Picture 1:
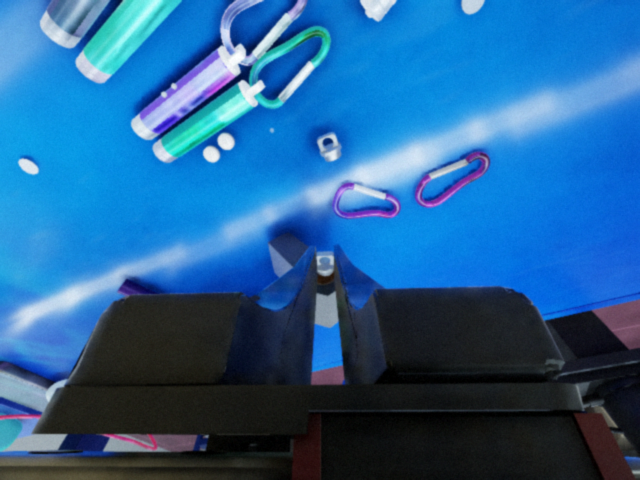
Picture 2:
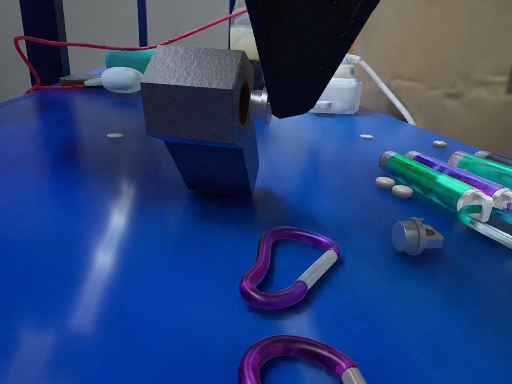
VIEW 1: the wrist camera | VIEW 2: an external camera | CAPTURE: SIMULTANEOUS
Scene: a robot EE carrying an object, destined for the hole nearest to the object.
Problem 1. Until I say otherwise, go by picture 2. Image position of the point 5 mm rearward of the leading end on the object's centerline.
(266, 105)
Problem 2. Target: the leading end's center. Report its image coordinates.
(251, 105)
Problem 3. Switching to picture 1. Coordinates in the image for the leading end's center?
(325, 270)
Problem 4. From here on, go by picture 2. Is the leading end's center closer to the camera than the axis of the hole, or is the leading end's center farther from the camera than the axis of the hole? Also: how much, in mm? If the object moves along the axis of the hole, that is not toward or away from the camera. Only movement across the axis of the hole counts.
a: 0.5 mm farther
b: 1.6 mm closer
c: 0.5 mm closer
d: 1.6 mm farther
b
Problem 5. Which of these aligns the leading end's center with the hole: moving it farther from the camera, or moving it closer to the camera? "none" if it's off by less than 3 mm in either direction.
none
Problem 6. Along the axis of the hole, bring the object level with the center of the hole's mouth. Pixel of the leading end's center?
(243, 104)
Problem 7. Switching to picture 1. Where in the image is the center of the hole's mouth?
(322, 274)
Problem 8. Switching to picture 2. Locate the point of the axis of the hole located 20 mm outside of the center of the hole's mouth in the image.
(302, 108)
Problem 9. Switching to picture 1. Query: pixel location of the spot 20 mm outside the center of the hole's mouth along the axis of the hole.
(321, 248)
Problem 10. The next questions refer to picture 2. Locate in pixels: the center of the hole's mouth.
(244, 103)
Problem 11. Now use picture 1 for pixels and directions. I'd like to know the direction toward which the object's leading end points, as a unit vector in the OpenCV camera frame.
[0.05, 0.77, 0.64]
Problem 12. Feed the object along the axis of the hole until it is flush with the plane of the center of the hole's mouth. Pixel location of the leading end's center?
(325, 273)
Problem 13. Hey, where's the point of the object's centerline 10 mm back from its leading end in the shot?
(324, 258)
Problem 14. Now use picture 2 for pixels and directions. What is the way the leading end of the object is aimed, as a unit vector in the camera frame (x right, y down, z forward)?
[-0.98, -0.09, 0.18]
